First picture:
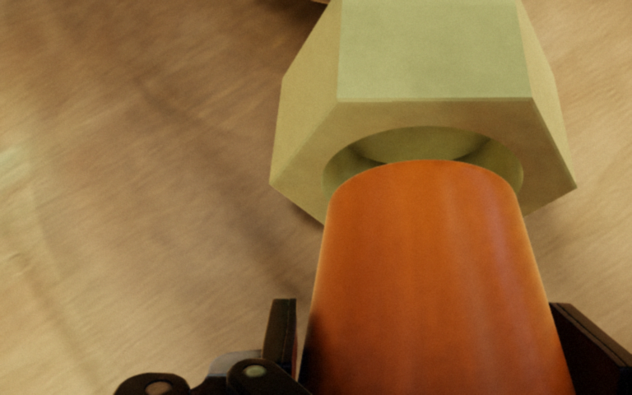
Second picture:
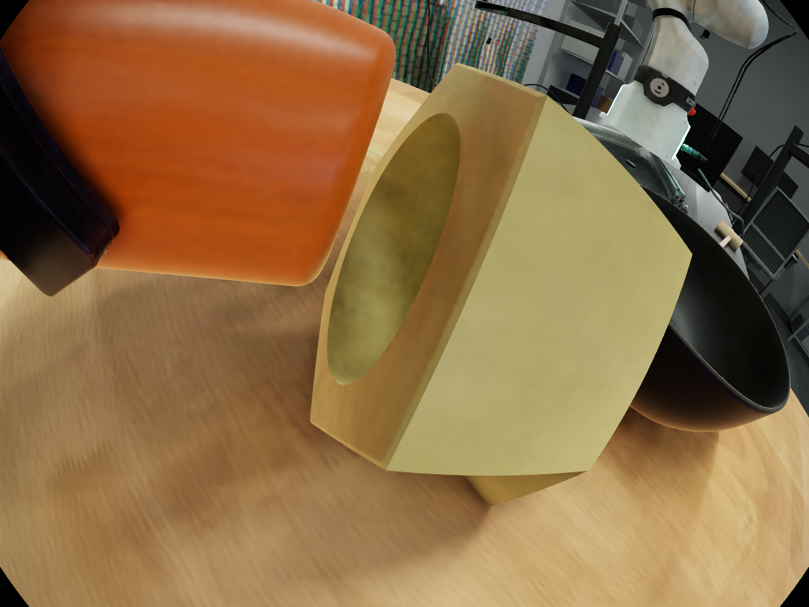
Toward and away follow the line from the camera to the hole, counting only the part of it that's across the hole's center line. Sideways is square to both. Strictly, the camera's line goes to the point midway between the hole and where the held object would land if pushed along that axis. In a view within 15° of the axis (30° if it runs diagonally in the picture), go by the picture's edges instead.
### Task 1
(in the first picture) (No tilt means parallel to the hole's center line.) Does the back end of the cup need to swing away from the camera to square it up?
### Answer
No
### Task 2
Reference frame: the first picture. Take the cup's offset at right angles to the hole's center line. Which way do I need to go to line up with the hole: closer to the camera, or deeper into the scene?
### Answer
Deeper into the scene.
